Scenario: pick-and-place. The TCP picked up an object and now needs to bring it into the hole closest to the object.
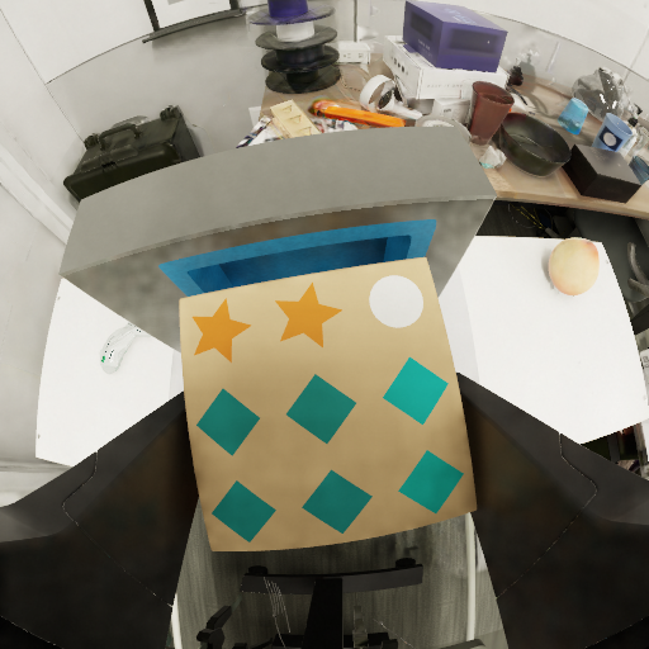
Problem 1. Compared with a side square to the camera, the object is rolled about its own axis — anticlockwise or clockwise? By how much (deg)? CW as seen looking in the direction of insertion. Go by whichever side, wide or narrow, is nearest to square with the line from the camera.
Anticlockwise, 1°
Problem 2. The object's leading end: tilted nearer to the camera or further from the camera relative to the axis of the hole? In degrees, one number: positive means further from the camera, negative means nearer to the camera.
-5
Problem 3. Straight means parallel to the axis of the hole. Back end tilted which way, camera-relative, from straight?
Away from the camera.
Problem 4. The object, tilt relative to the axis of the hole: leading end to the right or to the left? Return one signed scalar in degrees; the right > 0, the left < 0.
-1
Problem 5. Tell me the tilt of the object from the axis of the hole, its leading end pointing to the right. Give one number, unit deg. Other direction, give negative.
-1
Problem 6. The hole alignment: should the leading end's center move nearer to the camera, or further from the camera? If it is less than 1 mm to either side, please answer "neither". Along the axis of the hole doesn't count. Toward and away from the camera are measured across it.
Further
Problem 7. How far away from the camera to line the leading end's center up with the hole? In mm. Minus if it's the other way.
7
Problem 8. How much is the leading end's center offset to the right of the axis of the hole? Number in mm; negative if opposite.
0
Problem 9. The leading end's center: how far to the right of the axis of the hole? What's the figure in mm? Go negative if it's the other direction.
0
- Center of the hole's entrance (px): (308, 299)
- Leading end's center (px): (310, 311)
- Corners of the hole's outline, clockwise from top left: (184, 271), (414, 233), (387, 318), (247, 340)
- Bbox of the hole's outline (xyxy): [184, 233, 414, 340]
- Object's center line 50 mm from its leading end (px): (336, 479)
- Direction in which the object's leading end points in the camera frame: [-0.16, -0.95, 0.26]
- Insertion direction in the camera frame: [-0.14, -0.93, 0.35]
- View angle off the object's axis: 72°
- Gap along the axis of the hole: 7 mm
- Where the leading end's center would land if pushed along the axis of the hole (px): (307, 290)
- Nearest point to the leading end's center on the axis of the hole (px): (311, 319)
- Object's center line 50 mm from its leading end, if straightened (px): (334, 482)
